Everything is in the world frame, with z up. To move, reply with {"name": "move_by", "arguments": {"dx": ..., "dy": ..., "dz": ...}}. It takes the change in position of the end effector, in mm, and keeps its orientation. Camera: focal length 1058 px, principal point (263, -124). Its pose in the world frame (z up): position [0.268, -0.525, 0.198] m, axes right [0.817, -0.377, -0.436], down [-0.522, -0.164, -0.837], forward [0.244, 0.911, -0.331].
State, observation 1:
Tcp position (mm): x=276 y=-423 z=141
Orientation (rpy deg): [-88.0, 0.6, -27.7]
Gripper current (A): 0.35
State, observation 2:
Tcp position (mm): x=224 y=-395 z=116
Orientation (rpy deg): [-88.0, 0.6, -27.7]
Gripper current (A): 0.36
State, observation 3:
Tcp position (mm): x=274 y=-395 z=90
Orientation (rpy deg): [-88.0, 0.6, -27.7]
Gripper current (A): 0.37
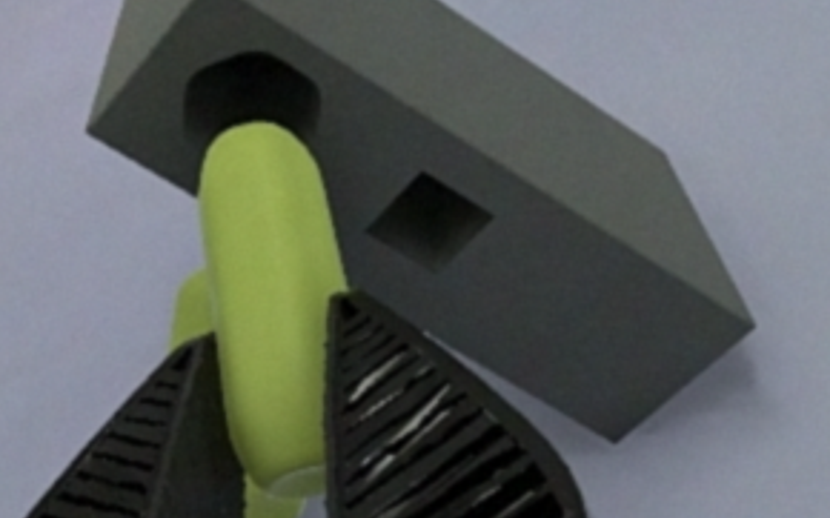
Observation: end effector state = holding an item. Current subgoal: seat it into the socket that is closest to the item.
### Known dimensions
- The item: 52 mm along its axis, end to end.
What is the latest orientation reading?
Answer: [-88.0, 0.6, -27.7]
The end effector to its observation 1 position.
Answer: {"name": "move_by", "arguments": {"dx": 2, "dy": -28, "dz": 51}}
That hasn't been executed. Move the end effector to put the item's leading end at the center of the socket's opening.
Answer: {"name": "move_by", "arguments": {"dx": 4, "dy": 8, "dz": 0}}
